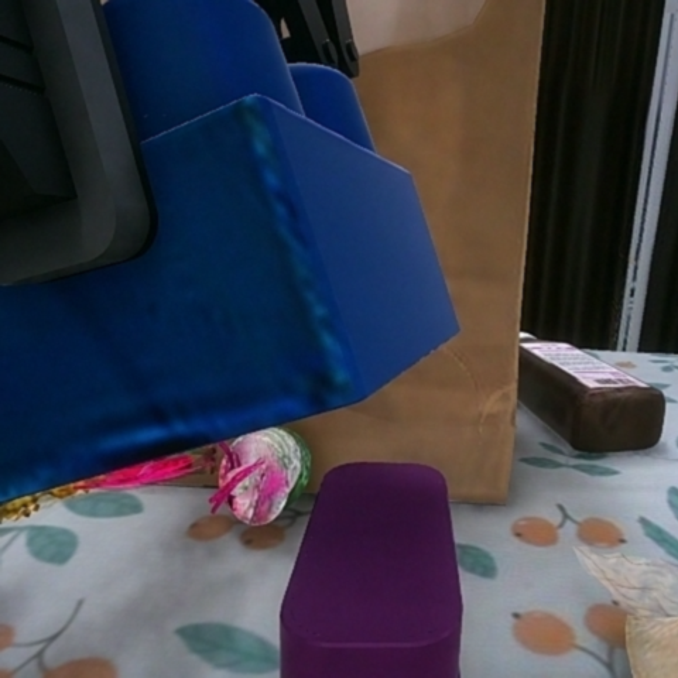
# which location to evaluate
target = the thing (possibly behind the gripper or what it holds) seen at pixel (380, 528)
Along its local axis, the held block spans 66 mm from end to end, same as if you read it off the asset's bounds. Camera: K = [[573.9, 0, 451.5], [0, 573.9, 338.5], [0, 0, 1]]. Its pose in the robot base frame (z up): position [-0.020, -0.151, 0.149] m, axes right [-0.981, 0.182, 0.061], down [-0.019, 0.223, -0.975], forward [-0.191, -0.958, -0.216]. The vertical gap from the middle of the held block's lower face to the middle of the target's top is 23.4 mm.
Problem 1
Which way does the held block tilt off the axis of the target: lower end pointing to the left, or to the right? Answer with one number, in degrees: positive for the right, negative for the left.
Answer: 19

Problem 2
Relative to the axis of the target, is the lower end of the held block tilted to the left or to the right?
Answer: right

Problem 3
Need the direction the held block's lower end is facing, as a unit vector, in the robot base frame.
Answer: [-0.33, 0.19, -0.92]

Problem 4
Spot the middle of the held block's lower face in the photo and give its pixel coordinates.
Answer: (265, 402)

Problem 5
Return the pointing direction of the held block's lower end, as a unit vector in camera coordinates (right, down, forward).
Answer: [0.30, 0.95, 0.08]

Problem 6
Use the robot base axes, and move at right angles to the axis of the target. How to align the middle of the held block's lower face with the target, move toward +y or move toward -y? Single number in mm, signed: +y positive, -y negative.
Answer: 3.8

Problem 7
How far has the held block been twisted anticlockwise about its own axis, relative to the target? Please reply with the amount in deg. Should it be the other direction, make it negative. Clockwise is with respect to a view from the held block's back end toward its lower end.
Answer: -15

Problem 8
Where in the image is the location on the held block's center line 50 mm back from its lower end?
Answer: (169, 126)

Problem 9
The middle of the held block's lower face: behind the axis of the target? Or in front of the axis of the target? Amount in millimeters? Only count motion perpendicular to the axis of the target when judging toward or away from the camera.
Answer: behind, 4.3 mm

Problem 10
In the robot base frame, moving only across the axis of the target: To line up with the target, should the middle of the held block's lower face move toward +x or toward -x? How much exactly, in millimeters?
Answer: -x, 20.7 mm

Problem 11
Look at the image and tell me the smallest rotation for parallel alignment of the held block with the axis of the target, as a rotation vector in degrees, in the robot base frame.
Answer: [-11, -19, 0]

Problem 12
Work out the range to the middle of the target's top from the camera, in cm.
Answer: 11.3 cm

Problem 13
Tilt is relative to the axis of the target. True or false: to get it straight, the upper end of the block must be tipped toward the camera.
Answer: True

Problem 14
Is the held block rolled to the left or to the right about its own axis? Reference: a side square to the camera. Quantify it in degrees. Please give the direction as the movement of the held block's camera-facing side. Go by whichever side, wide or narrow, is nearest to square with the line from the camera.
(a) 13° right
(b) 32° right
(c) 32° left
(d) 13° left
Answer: c

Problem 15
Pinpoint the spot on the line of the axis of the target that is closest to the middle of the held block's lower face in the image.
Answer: (384, 409)

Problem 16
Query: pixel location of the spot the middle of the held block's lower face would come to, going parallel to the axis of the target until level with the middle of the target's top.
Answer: (267, 522)
